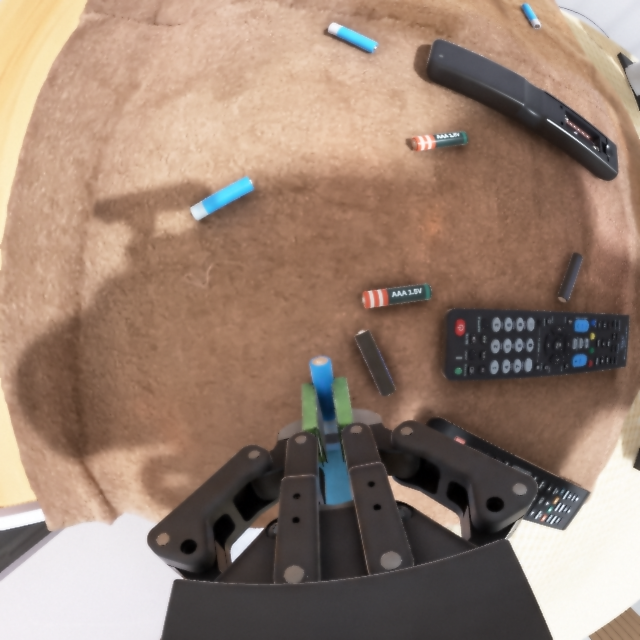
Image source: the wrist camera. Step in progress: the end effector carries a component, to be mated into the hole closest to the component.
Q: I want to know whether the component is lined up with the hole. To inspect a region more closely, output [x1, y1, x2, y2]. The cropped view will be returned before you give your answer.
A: [260, 350, 380, 470]
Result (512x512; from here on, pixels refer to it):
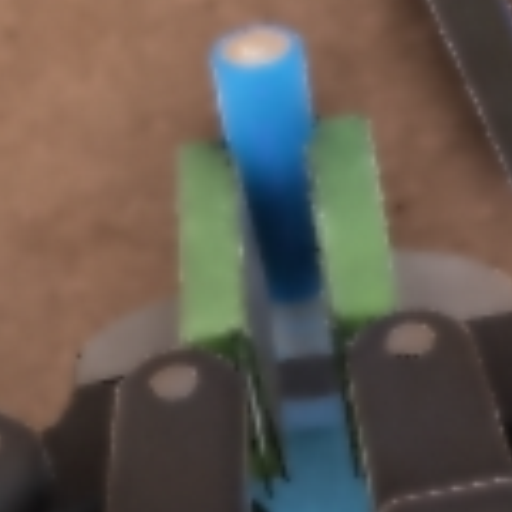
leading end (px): [301, 328]
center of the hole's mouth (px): [309, 376]
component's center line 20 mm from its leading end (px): [282, 209]
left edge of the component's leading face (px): [261, 333]
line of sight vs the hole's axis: 66°
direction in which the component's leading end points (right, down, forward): [0.14, 0.91, 0.39]
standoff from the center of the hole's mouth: 6.0 mm
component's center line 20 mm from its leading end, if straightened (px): [286, 183]
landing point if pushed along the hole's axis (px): [305, 369]

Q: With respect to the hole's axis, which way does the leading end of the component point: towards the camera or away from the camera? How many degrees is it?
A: 21° away

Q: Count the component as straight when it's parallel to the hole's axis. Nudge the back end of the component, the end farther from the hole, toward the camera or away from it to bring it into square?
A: Away from it

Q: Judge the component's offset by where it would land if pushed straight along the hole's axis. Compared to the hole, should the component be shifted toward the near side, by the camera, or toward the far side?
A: Toward the near side, 2.4 mm.

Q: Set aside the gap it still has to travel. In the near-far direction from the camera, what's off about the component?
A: It's too far from the camera.

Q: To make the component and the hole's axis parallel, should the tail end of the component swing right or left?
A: right

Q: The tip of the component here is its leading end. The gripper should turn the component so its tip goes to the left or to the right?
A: So the tip goes to the left.
